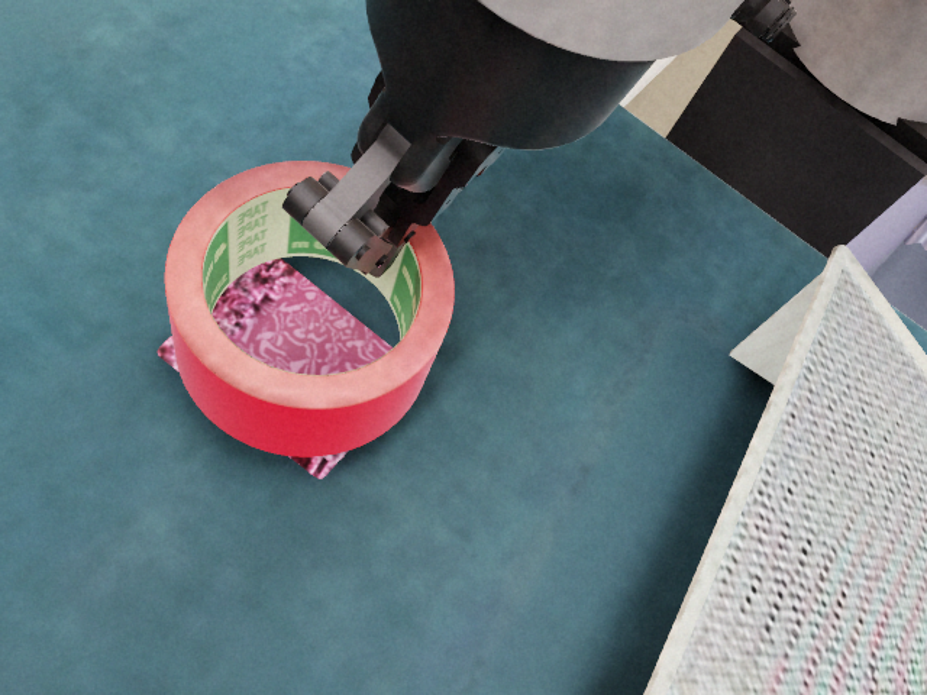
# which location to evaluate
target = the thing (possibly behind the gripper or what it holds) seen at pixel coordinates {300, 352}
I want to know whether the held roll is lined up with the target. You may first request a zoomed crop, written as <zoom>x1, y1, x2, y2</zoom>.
<zoom>50, 120, 540, 610</zoom>
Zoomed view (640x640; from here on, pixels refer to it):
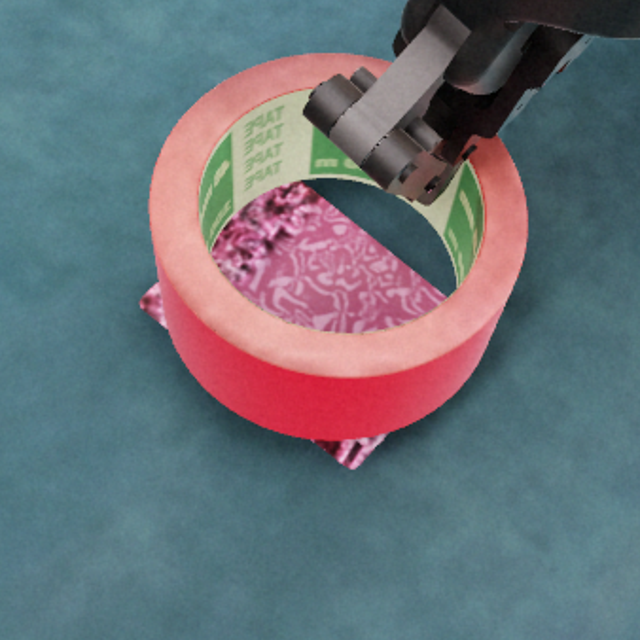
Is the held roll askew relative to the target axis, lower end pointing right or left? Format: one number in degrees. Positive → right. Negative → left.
1
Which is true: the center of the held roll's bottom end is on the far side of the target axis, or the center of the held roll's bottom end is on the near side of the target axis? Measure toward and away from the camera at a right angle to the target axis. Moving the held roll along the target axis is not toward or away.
Near side
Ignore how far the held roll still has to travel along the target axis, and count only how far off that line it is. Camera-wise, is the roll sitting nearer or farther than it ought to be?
nearer
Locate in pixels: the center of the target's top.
x=326, y=303
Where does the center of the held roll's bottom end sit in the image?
x=334, y=284
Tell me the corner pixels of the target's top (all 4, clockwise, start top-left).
x=158, y=278, x=286, y=167, x=486, y=327, x=371, y=454
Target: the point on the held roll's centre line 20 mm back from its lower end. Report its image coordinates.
x=338, y=253
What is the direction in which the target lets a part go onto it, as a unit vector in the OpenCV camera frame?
[-0.23, 0.43, 0.87]
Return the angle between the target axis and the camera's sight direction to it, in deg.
26 degrees
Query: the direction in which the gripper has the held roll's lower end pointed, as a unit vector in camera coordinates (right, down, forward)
[-0.22, 0.44, 0.87]
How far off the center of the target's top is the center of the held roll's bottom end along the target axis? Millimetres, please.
19.2 mm
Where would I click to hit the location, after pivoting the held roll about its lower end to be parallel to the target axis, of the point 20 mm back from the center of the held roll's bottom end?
x=339, y=254
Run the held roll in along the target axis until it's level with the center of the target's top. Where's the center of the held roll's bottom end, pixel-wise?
x=329, y=311
